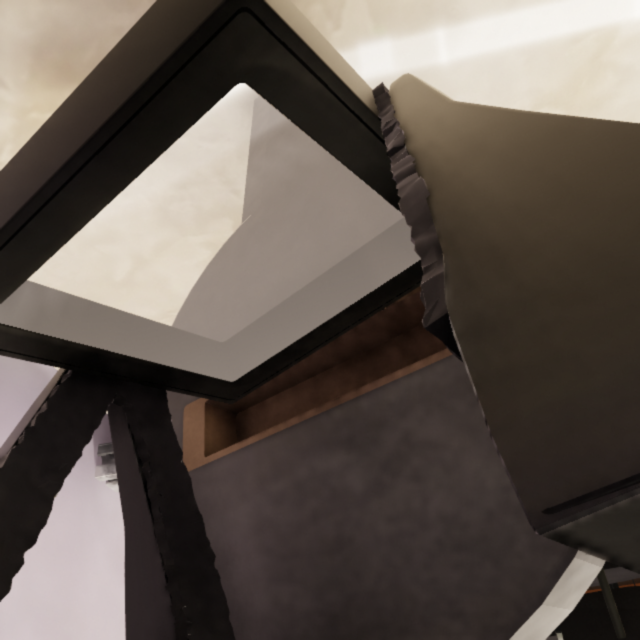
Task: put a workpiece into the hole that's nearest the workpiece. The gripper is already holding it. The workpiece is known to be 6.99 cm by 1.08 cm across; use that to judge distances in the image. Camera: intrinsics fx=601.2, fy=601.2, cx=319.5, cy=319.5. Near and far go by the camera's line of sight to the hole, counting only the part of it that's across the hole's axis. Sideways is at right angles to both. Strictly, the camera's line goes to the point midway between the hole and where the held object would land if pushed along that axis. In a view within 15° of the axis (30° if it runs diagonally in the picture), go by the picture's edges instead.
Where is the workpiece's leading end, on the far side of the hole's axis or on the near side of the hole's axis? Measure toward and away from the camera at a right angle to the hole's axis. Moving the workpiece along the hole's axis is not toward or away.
near side
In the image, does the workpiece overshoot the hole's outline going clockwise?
No.
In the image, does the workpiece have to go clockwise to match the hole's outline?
Yes.
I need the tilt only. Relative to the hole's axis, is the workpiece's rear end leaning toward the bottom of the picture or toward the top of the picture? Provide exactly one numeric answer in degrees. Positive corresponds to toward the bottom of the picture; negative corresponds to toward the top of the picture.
6
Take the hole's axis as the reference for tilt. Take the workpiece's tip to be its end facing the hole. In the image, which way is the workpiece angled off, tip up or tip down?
Tip up
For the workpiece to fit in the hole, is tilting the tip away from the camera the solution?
No
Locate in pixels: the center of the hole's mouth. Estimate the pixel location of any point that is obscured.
(314, 375)
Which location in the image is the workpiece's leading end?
(341, 310)
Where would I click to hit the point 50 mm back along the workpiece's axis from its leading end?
(159, 221)
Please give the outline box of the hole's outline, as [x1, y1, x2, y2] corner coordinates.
[204, 277, 464, 457]
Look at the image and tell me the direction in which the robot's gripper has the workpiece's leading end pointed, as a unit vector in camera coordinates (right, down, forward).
[0.58, 0.25, 0.78]
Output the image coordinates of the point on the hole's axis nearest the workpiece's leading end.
(283, 359)
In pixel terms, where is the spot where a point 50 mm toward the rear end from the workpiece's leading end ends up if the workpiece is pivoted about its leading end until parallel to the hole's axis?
(154, 183)
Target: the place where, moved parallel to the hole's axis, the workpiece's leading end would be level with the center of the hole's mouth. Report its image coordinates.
(370, 329)
